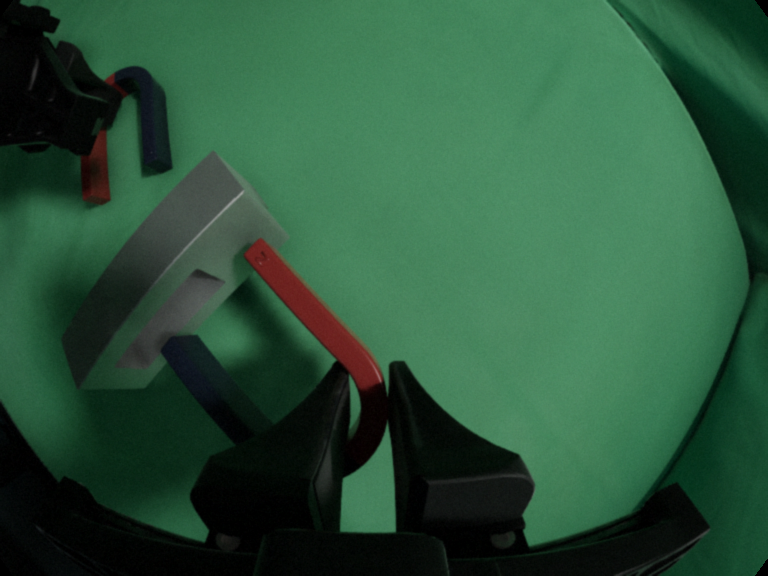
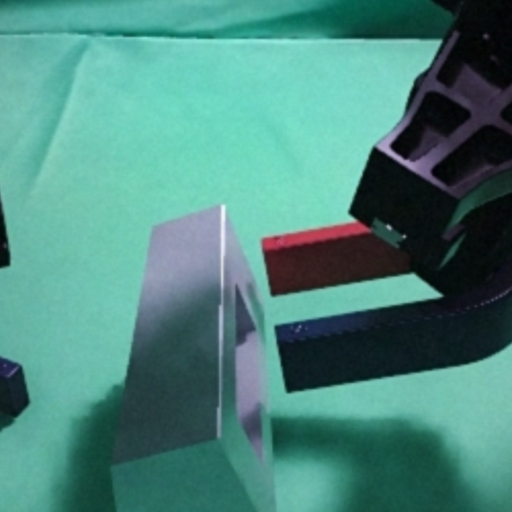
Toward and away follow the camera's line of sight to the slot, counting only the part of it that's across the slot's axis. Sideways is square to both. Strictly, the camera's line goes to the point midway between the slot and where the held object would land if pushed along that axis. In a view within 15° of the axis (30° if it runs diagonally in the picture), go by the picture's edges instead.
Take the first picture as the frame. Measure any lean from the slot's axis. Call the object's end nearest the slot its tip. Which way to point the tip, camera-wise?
Away from the camera.
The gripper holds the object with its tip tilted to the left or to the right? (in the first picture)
The tip is tilted to the left.
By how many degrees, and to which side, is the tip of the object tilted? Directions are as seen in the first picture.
6.2° to the left
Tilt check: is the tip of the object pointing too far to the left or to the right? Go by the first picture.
left
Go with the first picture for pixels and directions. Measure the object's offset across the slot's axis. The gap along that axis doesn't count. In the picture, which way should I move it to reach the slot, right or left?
left
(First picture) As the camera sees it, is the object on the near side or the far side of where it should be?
the near side
